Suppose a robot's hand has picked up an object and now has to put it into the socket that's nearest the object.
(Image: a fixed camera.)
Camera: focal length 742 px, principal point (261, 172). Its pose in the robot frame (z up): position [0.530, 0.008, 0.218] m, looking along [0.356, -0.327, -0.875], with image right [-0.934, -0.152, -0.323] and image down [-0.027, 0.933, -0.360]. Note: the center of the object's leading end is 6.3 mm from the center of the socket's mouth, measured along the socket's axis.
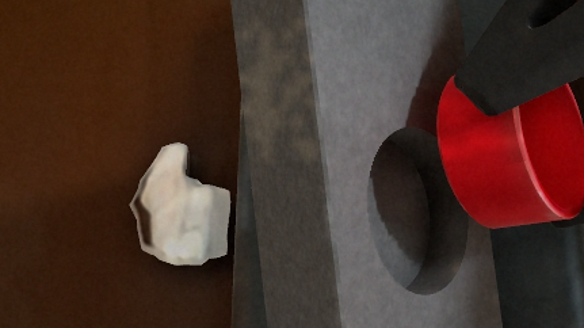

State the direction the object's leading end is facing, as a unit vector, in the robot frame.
[0.90, 0.07, -0.42]

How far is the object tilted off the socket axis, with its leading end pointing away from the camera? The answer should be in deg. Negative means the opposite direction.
-5

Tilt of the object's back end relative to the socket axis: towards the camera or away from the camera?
Away

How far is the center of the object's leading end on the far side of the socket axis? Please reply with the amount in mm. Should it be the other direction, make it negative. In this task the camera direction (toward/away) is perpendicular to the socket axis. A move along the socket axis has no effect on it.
12

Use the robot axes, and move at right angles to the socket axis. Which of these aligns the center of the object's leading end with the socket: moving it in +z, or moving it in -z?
+z

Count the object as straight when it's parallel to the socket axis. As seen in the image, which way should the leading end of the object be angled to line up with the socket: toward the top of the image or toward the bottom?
top

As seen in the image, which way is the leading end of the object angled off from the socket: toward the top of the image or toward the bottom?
bottom

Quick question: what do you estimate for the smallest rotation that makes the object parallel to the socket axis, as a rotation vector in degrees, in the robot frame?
[-2, 3, -4]

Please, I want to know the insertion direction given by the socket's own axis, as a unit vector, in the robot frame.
[0.88, -0.02, -0.47]
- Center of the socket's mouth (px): (421, 209)
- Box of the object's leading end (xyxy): [433, 73, 513, 228]
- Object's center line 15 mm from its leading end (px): (552, 132)
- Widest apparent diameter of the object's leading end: 159 px
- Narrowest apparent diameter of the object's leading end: 72 px
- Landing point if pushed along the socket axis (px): (448, 155)
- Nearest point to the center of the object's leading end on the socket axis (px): (450, 206)
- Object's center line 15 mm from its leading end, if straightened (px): (550, 138)
